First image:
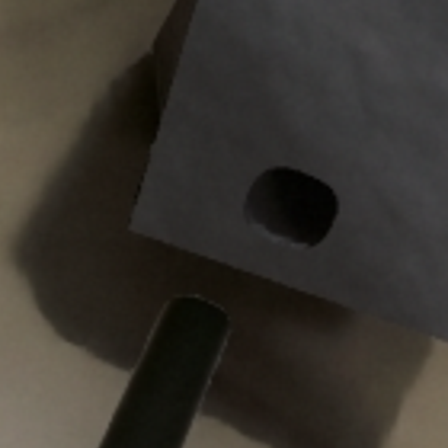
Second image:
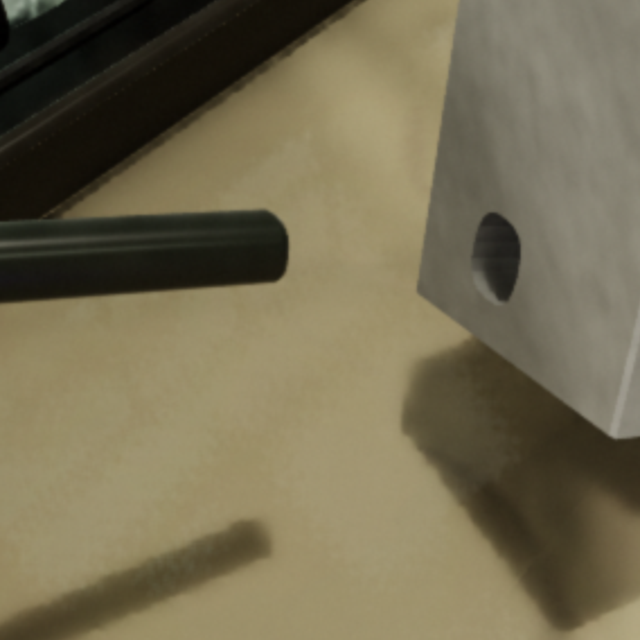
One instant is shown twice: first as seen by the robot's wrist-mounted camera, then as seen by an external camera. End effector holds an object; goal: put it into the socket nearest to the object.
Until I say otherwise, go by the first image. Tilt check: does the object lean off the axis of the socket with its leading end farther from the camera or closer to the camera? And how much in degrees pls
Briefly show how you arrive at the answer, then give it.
If it were straight, the object would be seen about 38° from end-on
It's seen about 41° from end-on
Its tail end leans 41 - 38 = 3° farther from the camera, so its leading end points closer to the camera
Final answer: 3° closer

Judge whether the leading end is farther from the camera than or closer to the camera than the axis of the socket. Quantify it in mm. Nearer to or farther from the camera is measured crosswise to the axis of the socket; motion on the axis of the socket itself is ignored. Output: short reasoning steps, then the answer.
The first image: leading end at (197, 318), socket at (290, 208)
The second image: leading end at (280, 245), socket at (495, 259)
Let g be the gap along the axis, d the offset away from the first image's camera, and s the offset to the right in the first image
s ≈ -4.2 mm
In the first image it looks 14.3 mm out along the axis: 0.55 g + 0.83 d + 0.01 s = 14.3
In the second image it looks 24.1 mm out along the axis: 0.84 g + 0.21 d - 0.5 s = 24.1
Solving: g = 26.2 mm, d = -0.1 mm
Final answer: 0.1 mm closer
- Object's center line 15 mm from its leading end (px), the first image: (158, 407)
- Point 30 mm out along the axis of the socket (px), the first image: (224, 355)
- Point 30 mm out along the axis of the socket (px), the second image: (262, 261)
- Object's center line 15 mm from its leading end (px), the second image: (148, 253)
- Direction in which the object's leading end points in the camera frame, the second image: [0.85, -0.17, 0.50]
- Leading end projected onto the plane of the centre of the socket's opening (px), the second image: (478, 244)
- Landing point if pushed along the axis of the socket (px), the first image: (256, 193)

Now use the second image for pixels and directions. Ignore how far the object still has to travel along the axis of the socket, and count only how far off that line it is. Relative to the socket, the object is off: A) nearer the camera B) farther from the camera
B

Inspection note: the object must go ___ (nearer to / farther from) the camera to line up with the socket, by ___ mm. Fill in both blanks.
Nearer to, 3.8 mm
